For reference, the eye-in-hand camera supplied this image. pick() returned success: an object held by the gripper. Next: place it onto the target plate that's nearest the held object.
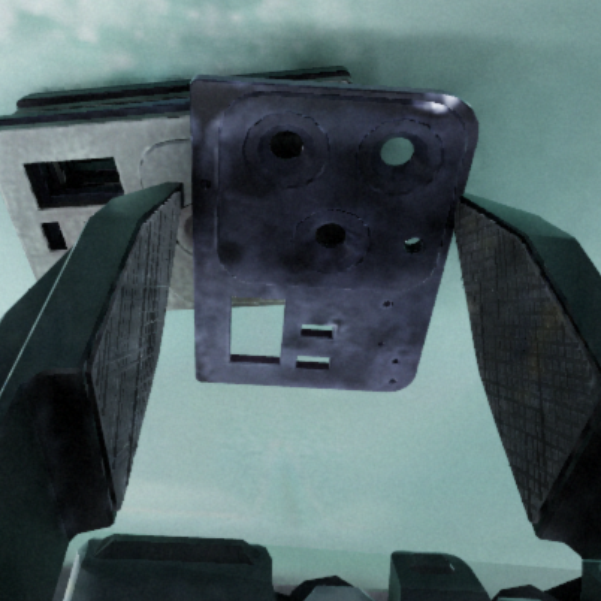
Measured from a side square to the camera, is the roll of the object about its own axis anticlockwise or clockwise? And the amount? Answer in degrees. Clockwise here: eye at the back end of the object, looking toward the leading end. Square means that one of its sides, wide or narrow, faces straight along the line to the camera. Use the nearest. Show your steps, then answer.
Across its leading end, its midline runs from [194, 248] to [441, 262]
Square to the camera, that would run from [196, 262] to [443, 247]
So it's rolled about 9° clockwise
Answer: Clockwise, 9°
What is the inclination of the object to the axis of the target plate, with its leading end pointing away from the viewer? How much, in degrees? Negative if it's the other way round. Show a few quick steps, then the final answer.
Leading end at [318, 255]
10 mm back along its center line: [320, 289]
If it were straight, that would be at [319, 289]
The difference has a component of 0.1 px away from the viewer
At about 4.07 px/mm, that's 0.1 / 4.07 = 0.0 mm
Its back end leans asin(0.0 / 10) = 0° that way
Answer: 0
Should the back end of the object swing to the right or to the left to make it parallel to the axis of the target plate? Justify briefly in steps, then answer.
Leading end at [318, 255]
10 mm back along its center line: [320, 289]
If it were straight, that would be at [319, 289]
The difference has a component of 1.5 px to the right
At about 5.33 px/mm, that's 1.5 / 5.33 = 0.3 mm
Its back end leans asin(0.3 / 10) = 2° that way, so its leading end points to the left
Answer: Left
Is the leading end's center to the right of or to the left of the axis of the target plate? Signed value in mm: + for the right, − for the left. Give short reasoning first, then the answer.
Leading end at [318, 255], target plate at [249, 230]
Gap along the axis ≈ 7.1 mm
Pushed straight on, it lands at [317, 234]
Its miss has a component of 68.3 px to the right
Scale that way ≈ 4.66 px/mm
Offset = 68.3 / 4.66 = 14.7 mm
Answer: 14.7
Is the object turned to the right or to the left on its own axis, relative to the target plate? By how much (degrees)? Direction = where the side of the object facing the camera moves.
Right, 10°
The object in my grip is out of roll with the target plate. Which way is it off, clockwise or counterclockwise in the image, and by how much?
Clockwise, by 10°.
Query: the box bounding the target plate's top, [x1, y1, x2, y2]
[142, 131, 352, 312]
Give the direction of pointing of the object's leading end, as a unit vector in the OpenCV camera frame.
[0.02, -0.49, 0.87]
